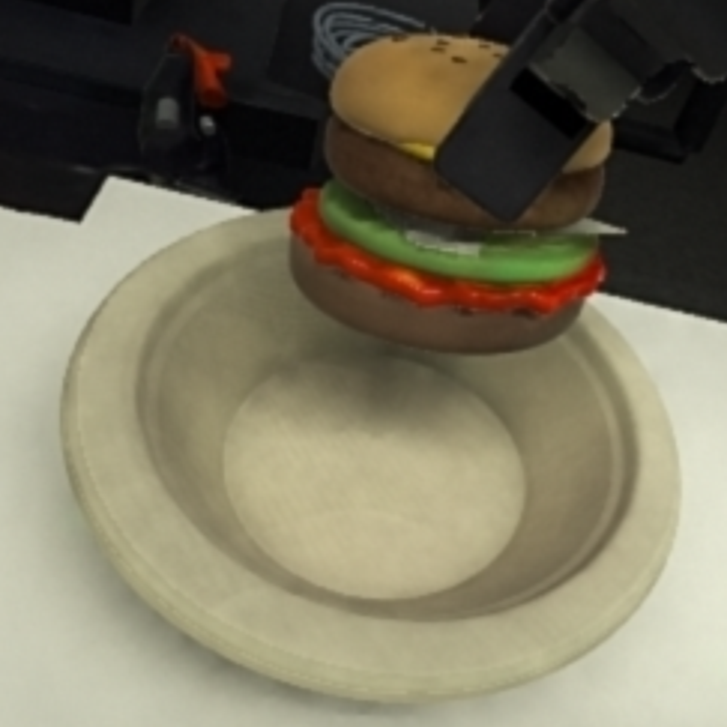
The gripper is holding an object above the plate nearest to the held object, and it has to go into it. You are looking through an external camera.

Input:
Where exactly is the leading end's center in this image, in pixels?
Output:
[437, 292]

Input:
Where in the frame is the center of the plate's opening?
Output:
[412, 384]

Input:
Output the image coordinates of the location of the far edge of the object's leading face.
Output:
[457, 248]

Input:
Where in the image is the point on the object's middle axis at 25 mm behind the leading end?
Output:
[452, 202]

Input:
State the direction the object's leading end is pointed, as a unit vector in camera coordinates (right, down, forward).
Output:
[-0.19, 0.89, 0.41]

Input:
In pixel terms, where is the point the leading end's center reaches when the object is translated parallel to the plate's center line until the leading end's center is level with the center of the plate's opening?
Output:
[417, 351]

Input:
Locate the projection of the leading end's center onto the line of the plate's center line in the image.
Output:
[433, 325]

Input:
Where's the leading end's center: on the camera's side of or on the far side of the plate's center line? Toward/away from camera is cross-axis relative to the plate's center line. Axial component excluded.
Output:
far side

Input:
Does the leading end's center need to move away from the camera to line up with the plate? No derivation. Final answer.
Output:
no

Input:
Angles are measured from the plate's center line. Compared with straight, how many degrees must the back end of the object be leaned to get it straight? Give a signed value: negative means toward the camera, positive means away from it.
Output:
-12°

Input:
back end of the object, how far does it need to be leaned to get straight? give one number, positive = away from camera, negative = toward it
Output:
-12°

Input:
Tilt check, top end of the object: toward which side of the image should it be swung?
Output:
Right
